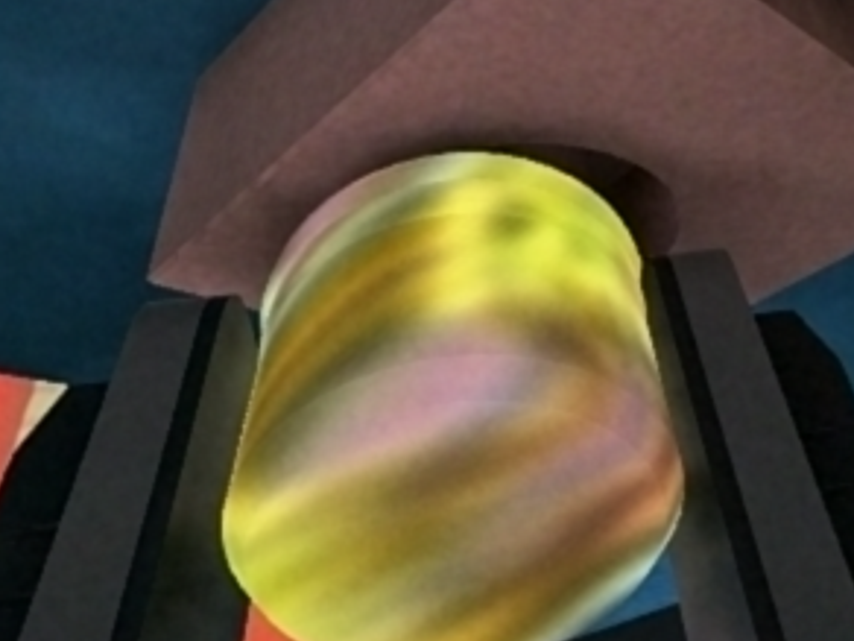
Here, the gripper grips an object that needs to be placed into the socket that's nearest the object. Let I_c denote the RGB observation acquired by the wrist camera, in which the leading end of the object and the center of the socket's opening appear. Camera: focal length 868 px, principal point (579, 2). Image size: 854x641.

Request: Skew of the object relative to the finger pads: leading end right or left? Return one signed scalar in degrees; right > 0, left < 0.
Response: +0.6

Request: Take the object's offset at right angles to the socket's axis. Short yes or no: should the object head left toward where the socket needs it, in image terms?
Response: No

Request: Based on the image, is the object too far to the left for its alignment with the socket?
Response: Yes

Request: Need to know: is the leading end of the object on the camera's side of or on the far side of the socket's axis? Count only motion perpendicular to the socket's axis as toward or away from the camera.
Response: Camera's side

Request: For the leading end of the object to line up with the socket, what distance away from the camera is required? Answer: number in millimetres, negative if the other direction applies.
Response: +6

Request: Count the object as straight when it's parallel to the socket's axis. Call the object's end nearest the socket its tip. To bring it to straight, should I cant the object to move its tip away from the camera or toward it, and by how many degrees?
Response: Tip toward the camera, 20.4°

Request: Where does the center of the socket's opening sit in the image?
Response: (509, 245)

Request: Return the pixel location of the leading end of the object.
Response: (457, 302)

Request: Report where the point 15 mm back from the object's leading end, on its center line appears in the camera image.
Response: (456, 441)

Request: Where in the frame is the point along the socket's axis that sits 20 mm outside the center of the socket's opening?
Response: (521, 444)

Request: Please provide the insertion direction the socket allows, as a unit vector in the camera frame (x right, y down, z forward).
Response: [-0.11, -0.71, 0.70]

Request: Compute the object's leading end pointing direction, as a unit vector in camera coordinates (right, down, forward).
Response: [-0.13, -0.41, 0.90]

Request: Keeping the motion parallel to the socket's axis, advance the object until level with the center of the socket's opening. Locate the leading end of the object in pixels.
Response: (456, 219)

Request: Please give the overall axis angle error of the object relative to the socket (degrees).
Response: 20.4
